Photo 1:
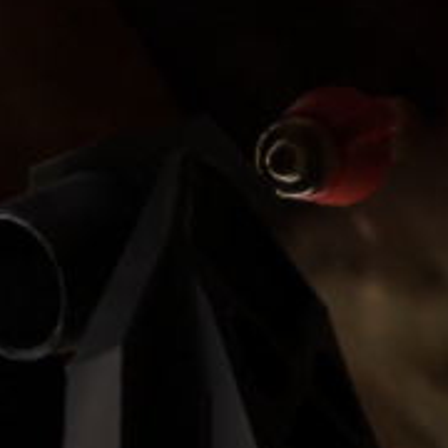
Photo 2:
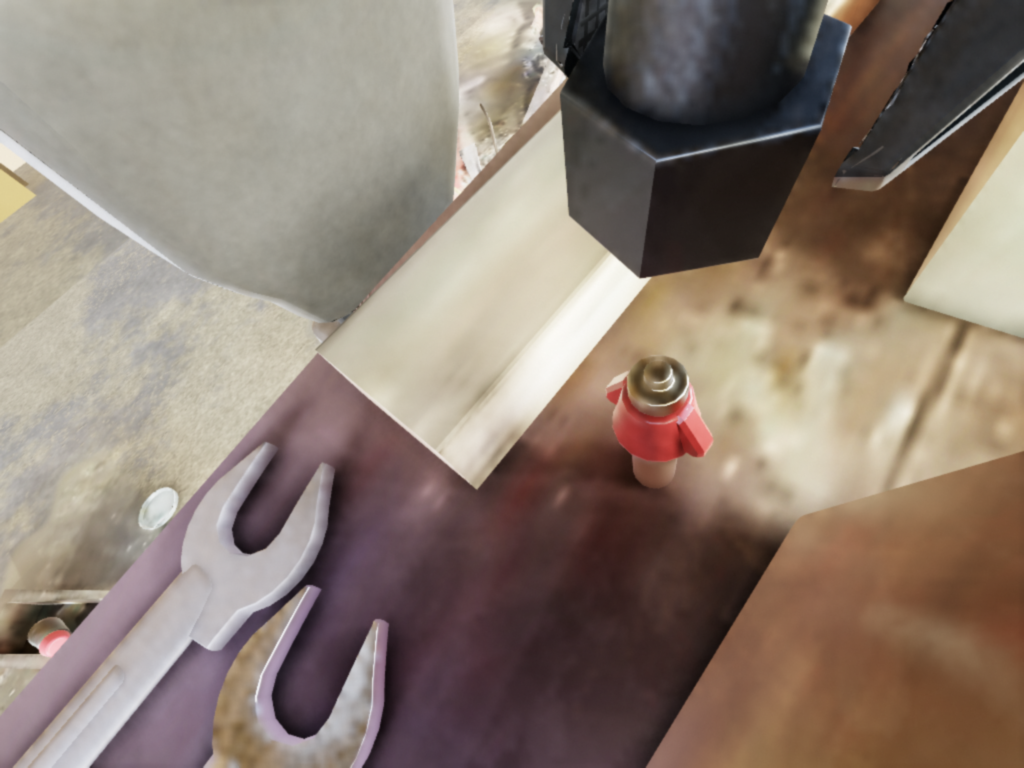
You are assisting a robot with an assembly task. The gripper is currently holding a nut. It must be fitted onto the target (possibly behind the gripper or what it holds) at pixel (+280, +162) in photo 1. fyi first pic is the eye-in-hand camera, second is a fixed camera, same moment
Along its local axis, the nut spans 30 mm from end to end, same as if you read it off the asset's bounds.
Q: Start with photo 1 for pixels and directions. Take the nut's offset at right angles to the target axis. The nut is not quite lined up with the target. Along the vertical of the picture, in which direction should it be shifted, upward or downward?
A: Upward
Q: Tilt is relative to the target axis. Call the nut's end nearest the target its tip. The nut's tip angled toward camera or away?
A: toward
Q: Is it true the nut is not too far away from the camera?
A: Yes
